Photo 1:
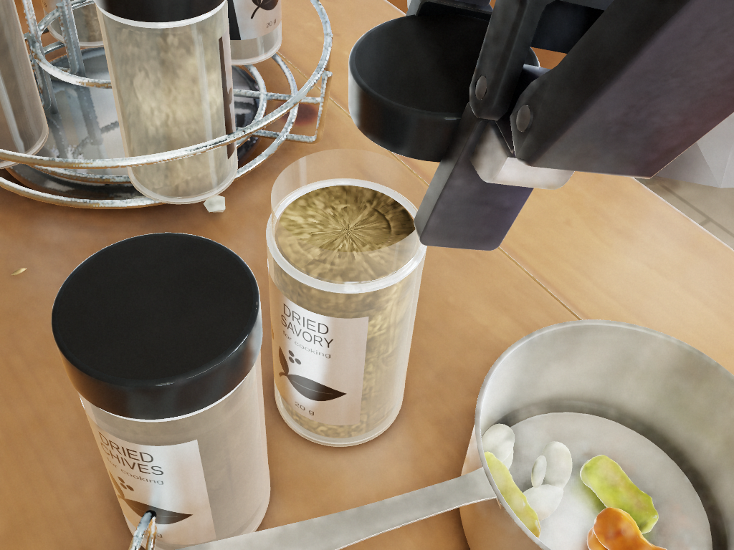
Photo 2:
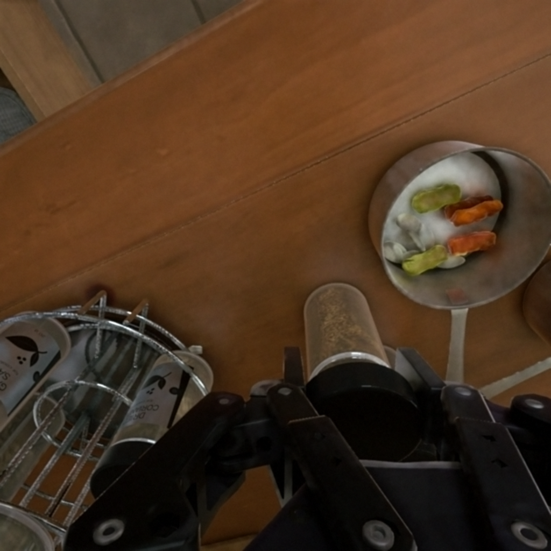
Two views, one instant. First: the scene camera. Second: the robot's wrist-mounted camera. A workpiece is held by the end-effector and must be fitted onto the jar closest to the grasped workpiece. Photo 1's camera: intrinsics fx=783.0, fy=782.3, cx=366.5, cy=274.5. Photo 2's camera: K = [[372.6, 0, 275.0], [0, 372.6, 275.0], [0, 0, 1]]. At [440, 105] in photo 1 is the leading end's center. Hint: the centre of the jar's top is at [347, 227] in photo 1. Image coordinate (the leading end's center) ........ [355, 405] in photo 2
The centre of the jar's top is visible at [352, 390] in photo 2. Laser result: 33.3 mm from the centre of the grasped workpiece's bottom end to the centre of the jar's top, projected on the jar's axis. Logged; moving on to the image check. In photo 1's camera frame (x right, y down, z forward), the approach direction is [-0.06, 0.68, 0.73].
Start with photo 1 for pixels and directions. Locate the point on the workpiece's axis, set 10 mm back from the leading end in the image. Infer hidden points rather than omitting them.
[443, 69]
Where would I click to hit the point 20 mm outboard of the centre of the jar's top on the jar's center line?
[350, 168]
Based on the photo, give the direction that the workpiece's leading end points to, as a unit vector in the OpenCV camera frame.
[-0.01, 0.68, 0.73]
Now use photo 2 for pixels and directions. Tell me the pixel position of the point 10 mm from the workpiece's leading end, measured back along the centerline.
[359, 427]
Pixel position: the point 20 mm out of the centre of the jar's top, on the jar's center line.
[358, 421]
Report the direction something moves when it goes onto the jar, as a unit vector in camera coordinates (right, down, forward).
[0.04, -0.43, 0.90]
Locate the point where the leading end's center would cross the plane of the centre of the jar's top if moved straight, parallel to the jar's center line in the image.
[344, 352]
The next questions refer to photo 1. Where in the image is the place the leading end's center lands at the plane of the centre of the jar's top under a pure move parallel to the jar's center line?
[425, 206]
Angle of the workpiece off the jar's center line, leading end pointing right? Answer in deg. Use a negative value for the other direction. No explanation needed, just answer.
2.5
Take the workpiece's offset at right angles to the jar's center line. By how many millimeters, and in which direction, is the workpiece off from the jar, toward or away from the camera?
11 mm away from the camera
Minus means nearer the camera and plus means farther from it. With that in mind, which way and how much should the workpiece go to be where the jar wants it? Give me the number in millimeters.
-11 mm
